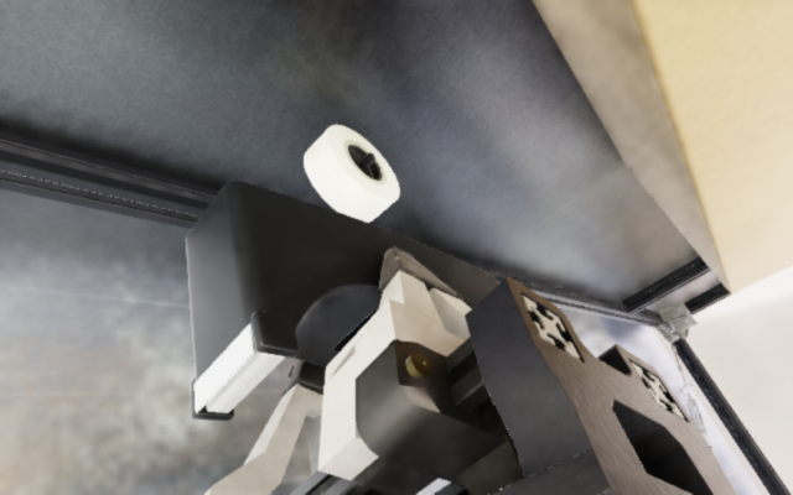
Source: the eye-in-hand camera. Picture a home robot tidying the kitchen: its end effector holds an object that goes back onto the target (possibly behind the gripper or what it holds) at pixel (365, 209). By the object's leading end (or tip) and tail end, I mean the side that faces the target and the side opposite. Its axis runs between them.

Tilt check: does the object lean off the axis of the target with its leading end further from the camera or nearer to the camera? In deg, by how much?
further, 7°
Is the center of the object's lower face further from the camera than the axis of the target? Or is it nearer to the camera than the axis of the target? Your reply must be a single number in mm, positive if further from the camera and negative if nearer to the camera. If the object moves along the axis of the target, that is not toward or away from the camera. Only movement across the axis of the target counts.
0.6
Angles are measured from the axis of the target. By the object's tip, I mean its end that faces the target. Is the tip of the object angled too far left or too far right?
Too far left
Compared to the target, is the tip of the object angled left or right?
Left.
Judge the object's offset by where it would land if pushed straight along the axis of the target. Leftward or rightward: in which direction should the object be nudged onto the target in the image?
Rightward
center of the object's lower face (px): (368, 272)
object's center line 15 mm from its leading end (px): (378, 298)
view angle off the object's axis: 51°
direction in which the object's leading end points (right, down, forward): [-0.33, -0.69, 0.65]
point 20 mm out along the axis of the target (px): (375, 240)
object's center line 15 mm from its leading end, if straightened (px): (376, 301)
